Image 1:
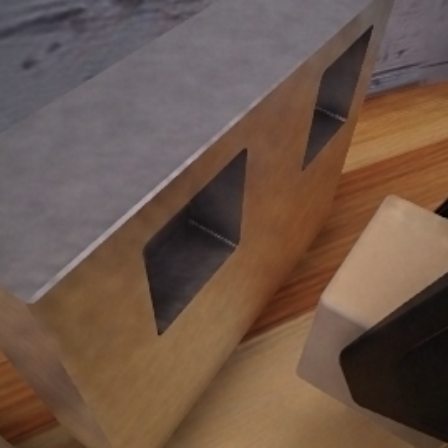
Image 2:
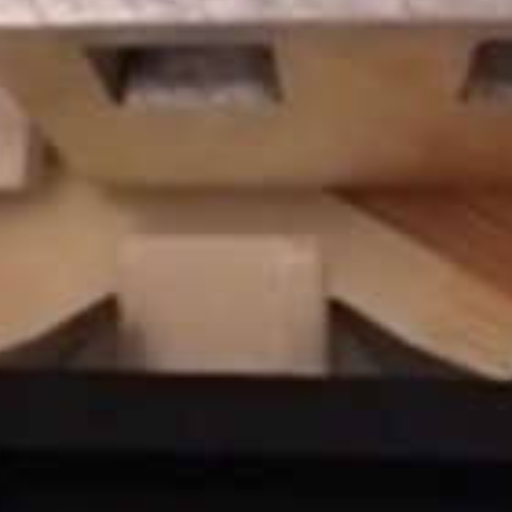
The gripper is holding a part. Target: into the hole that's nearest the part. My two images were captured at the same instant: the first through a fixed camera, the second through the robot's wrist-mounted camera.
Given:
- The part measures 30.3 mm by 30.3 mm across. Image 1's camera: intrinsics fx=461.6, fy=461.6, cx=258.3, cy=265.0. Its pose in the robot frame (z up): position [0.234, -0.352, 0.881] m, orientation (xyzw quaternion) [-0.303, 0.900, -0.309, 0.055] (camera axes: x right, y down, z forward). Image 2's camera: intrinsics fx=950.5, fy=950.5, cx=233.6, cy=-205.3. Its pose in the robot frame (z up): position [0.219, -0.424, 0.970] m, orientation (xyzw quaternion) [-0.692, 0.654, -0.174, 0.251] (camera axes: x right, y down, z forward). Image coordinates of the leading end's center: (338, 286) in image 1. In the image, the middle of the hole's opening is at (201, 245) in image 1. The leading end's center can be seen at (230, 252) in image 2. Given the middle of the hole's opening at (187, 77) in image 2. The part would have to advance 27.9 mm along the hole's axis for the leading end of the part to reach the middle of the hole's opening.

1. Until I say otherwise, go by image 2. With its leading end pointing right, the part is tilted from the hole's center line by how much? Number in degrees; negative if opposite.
0
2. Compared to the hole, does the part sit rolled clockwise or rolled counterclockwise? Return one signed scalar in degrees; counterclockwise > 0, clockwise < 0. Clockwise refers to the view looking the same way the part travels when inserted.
-1
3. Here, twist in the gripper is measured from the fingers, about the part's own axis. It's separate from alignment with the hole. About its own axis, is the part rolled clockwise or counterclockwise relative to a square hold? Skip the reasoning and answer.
counterclockwise
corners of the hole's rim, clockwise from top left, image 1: (141, 246), (248, 144), (239, 245), (158, 338)
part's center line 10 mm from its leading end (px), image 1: (384, 310)
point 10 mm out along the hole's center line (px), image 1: (242, 268)
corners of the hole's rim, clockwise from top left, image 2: (79, 46), (272, 43), (282, 104), (116, 106)
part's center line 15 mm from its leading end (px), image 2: (228, 362)
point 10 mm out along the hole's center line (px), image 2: (185, 135)
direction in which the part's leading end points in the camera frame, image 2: [0.02, -0.81, 0.59]
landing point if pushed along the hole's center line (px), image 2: (233, 77)
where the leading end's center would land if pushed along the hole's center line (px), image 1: (223, 223)
